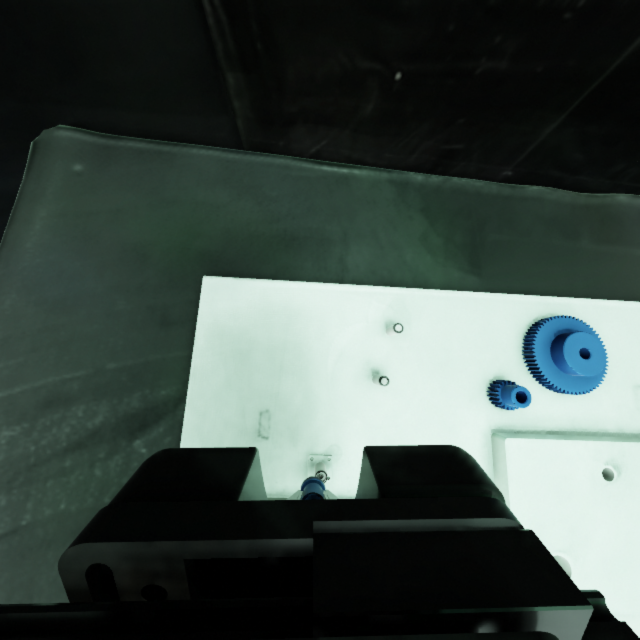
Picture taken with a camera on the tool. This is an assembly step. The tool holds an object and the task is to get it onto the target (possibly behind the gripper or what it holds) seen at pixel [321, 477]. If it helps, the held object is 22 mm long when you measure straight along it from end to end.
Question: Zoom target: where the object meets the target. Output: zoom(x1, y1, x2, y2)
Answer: zoom(260, 440, 360, 540)
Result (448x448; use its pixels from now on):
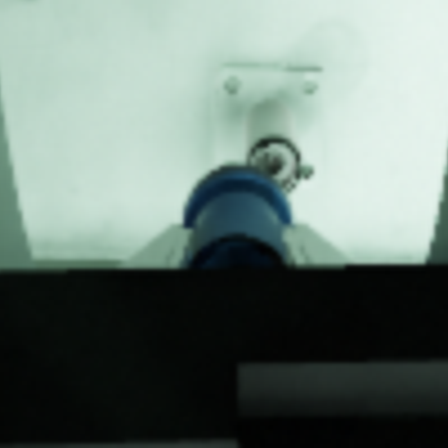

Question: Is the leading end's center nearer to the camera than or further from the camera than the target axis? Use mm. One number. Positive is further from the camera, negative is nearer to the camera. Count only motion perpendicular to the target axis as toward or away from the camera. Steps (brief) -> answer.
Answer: Leading end at (237, 219), target at (274, 168)
Gap along the axis ≈ 21.4 mm
Pushed straight on, it lands at (234, 147)
Its miss has a component of 25.8 px nearer to the camera
Scale that way ≈ 7.38 px/mm
Offset = 25.8 / 7.38 = 3.5 mm
So: -3.5

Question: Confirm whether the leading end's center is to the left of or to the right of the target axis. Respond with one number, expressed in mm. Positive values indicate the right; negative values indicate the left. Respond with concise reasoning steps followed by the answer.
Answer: Leading end at (237, 219), target at (274, 168)
Gap along the axis ≈ 21.4 mm
Pushed straight on, it lands at (234, 147)
Its miss has a component of 37.9 px to the left
Scale that way ≈ 6.78 px/mm
Offset = 37.9 / 6.78 = 5.6 mm
So: -5.6
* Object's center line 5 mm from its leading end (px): (237, 243)
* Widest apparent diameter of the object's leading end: 117 px
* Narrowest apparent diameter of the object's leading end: 110 px
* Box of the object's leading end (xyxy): [182, 161, 293, 277]
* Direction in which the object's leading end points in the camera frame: [-0.02, 0.08, 1.00]
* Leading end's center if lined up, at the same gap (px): (283, 243)
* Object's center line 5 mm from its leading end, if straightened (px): (238, 238)
